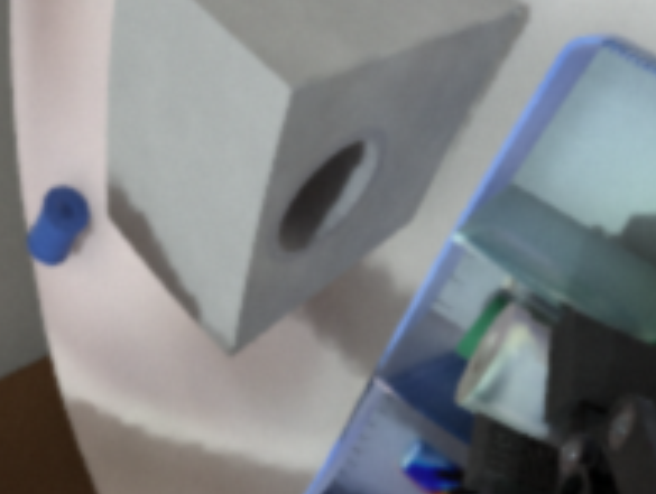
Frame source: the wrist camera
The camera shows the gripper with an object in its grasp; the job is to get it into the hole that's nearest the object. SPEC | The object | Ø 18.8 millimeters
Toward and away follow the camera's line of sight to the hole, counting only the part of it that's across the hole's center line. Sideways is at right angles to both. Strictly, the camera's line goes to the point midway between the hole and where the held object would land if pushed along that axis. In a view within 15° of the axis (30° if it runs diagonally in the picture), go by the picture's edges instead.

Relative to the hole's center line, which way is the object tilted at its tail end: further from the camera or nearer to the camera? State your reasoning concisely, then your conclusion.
If it were straight, the object would be seen about 90° from end-on
It's seen about 100° from end-on
Its tail end leans 100 - 90 = 10° further from the camera, so its leading end points nearer to the camera
=> Further

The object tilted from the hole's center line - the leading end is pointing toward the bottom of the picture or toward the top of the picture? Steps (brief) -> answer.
Leading end at (484, 353)
10 mm back along its center line: (537, 380)
If it were straight, that would be at (533, 390)
The difference has a component of 10.0 px toward the top of the picture
At about 6.05 px/mm, that's 10.0 / 6.05 = 1.7 mm
Its tail end leans asin(1.7 / 10) = 10° that way, so its leading end points toward the bottom of the picture
=> Down

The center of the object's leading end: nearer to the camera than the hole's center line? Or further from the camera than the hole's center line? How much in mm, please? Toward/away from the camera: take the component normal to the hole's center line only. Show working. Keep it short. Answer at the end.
Leading end at (484, 353), hole at (329, 197)
Gap along the axis ≈ 35.2 mm
Pushed straight in, it lands at (325, 218)
Its miss has a component of 10.4 px further from the camera
Scale that way ≈ 2.06 px/mm
Offset = 10.4 / 2.06 = 5.0 mm
=> 5.0 mm further
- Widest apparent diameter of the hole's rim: 143 px
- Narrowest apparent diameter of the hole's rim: 51 px
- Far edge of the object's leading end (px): (476, 347)
